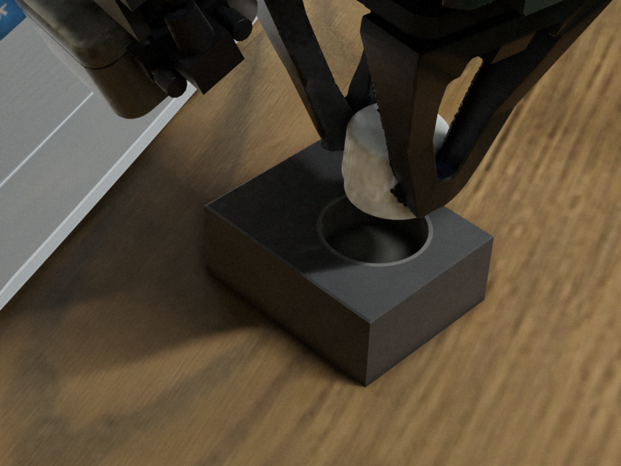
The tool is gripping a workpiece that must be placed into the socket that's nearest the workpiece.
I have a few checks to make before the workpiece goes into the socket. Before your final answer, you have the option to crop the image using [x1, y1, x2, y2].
[280, 60, 500, 280]
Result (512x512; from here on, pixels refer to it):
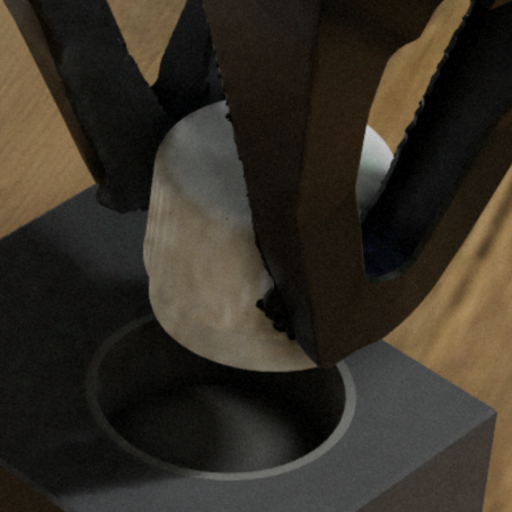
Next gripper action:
Move the workpiece 4.7 mm to the left and 3.1 mm nearer to the camera. Then guide it straight in.
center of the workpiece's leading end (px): [265, 299]
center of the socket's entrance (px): [220, 389]
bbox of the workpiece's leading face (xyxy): [148, 228, 382, 373]
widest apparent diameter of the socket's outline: 250 px
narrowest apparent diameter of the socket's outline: 161 px
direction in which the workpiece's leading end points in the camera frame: [-0.03, 0.76, 0.64]
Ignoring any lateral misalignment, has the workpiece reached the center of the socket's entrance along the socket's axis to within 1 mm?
no
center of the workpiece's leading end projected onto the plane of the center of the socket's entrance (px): [258, 376]
